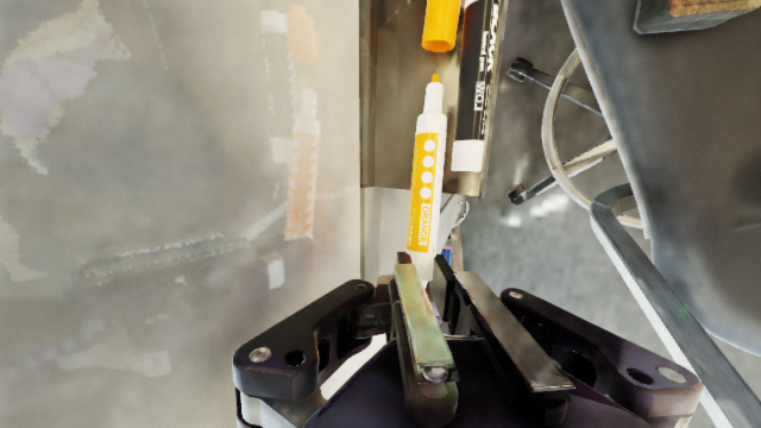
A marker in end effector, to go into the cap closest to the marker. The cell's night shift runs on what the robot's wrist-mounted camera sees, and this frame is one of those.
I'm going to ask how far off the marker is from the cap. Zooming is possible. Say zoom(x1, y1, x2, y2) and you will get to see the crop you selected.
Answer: zoom(380, 20, 510, 150)
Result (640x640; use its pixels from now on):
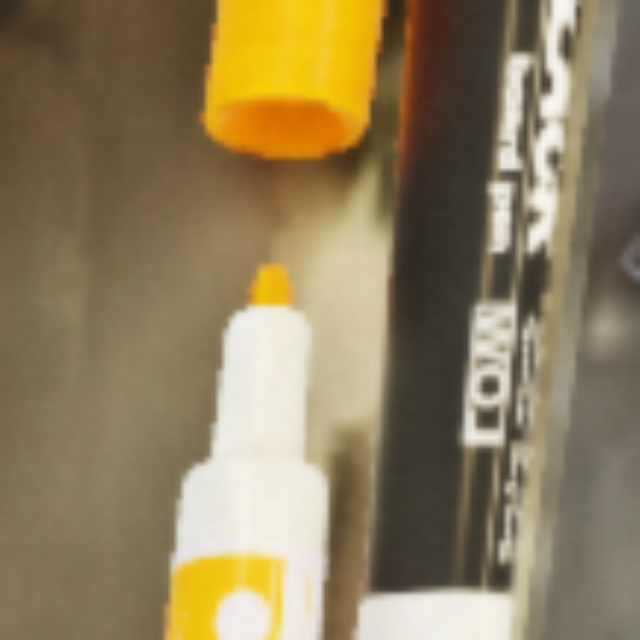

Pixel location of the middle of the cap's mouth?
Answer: [283, 127]

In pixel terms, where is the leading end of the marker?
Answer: [273, 268]

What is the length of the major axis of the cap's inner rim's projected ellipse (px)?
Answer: 125

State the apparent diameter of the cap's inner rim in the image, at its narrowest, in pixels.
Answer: 50

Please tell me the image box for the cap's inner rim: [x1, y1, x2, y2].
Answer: [221, 101, 346, 151]

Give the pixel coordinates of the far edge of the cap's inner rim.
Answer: [280, 151]

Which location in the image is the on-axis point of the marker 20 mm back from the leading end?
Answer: [258, 438]

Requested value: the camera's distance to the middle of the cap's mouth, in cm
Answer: 18.1 cm

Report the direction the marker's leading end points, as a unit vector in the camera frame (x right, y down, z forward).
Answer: [0.09, -1.00, 0.02]

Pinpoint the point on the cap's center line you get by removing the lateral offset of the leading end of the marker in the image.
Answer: [265, 256]

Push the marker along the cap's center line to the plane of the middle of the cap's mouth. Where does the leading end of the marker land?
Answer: [290, 144]

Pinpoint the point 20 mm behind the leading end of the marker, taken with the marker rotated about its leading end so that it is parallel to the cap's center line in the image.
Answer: [248, 449]

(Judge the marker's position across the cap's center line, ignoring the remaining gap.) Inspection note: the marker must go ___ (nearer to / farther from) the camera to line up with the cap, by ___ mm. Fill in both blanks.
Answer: Nearer to, 4.7 mm

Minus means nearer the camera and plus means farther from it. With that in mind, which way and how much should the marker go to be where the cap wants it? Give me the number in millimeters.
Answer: -4.7 mm

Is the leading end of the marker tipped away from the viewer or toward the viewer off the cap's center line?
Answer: away

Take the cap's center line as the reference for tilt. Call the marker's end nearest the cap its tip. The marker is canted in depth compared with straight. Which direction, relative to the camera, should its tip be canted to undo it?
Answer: Toward the camera

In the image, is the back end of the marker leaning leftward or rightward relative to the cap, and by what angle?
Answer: Rightward, 3°

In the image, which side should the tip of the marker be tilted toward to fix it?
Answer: Right
